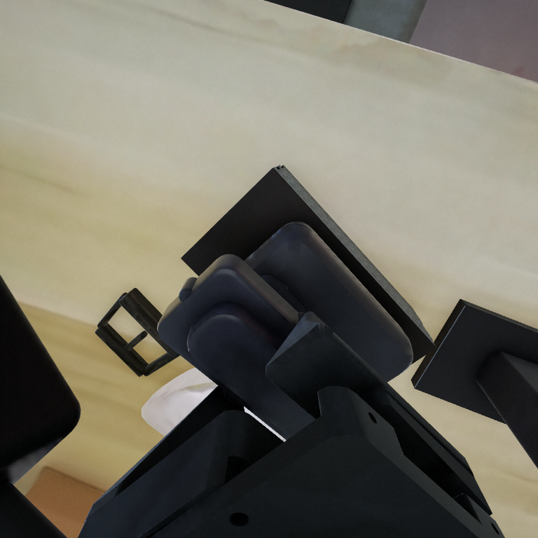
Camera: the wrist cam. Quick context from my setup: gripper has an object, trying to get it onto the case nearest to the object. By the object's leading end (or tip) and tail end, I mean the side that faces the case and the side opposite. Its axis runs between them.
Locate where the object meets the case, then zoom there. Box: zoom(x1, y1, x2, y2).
zoom(110, 80, 430, 400)
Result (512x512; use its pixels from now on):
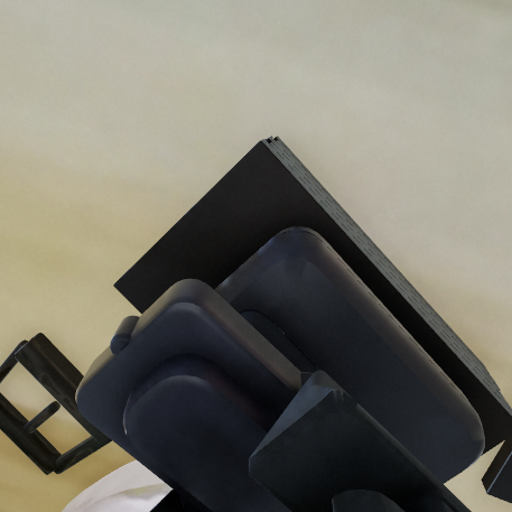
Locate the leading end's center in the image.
(255, 432)
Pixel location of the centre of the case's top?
(319, 416)
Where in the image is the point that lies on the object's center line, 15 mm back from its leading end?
(255, 462)
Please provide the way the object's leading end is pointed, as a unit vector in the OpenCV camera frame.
[0.01, -0.37, 0.93]
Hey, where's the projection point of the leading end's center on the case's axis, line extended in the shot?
(318, 470)
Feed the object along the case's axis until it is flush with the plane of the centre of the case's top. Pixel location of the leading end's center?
(265, 384)
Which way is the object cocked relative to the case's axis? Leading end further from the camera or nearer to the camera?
Nearer
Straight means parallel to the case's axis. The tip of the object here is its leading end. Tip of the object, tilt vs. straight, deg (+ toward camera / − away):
3.3°
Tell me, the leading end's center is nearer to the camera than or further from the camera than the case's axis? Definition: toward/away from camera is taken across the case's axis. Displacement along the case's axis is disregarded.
Nearer
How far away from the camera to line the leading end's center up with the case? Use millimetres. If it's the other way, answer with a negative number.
10.6
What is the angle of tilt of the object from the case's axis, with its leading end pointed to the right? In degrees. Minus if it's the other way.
-5.9
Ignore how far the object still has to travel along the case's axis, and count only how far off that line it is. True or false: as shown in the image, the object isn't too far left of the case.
False
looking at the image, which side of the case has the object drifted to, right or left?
left
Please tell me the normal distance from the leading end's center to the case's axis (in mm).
23.1
